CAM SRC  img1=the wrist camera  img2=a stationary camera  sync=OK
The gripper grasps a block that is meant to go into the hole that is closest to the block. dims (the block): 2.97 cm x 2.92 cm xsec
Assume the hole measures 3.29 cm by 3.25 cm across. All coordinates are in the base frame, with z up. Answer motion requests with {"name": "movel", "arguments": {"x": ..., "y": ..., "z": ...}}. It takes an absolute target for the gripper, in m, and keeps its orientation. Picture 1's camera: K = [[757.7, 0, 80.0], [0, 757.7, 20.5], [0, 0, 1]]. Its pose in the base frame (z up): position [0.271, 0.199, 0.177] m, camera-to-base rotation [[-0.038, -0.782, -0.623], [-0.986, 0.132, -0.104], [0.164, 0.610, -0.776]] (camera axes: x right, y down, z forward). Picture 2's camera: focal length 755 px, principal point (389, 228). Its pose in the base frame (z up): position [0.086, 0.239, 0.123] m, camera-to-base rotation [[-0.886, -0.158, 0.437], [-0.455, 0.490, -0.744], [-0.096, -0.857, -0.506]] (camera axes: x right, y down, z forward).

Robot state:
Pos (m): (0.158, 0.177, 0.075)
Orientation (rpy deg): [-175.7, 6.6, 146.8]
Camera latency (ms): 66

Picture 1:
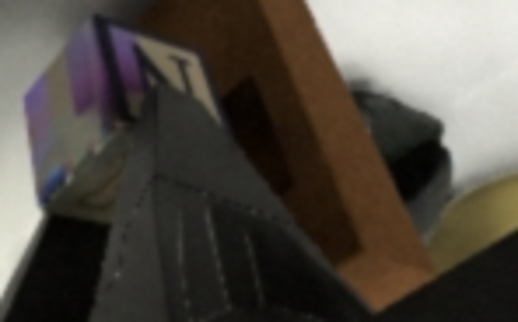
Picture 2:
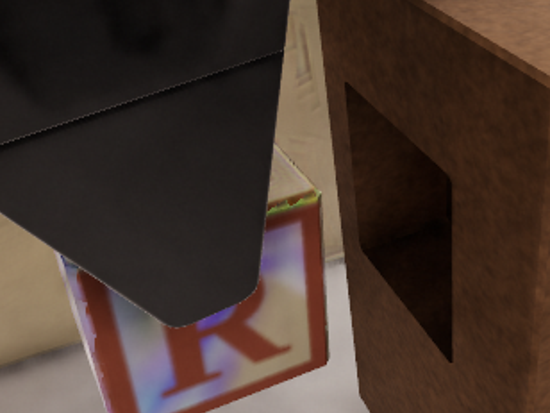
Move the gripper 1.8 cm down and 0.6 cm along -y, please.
{"name": "movel", "arguments": {"x": 0.158, "y": 0.171, "z": 0.057}}
